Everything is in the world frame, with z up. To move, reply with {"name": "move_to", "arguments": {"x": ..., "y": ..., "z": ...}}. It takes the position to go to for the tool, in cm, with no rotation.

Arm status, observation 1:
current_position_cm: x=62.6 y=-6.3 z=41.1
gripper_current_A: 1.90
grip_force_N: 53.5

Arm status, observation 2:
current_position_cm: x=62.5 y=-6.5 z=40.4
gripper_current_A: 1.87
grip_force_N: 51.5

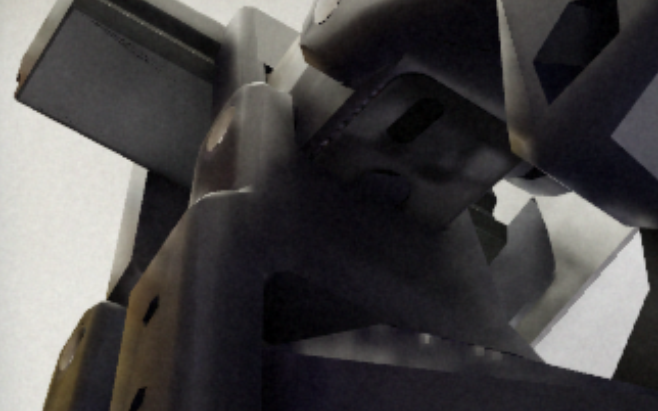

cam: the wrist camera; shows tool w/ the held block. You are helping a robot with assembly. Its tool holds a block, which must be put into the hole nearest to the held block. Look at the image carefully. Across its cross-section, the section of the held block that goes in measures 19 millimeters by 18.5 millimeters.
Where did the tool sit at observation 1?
x=62.6 y=-6.3 z=41.1
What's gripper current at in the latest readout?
1.87 A
